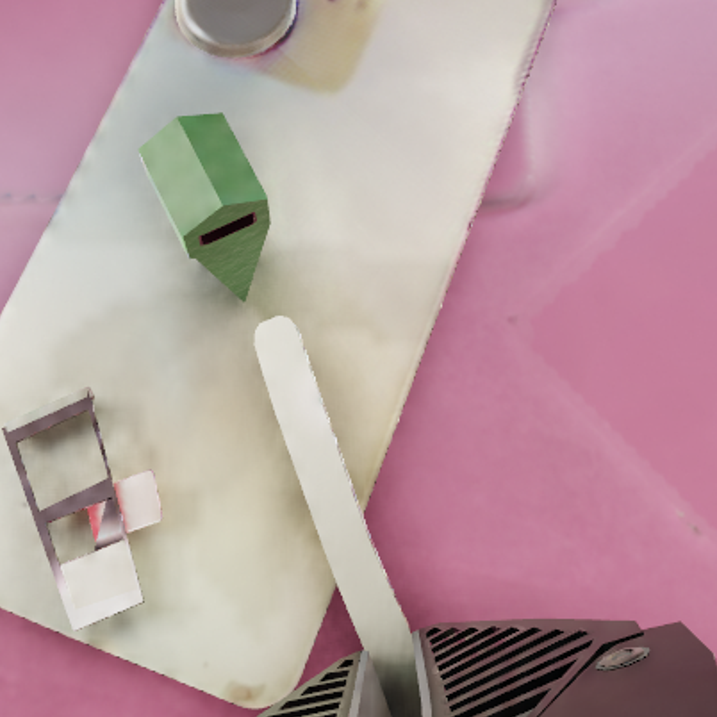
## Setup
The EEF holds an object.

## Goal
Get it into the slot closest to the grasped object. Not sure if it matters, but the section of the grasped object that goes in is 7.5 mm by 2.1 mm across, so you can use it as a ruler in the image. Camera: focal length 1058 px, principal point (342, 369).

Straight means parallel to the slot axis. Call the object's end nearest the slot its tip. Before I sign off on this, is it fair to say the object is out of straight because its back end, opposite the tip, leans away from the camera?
Yes

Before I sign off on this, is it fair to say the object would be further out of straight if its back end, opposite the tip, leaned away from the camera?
Yes

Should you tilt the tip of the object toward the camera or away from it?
away

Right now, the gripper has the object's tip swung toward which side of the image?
Right

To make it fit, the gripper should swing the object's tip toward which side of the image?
Left

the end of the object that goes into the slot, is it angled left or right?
right

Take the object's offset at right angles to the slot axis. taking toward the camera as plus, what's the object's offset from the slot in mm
-2 mm
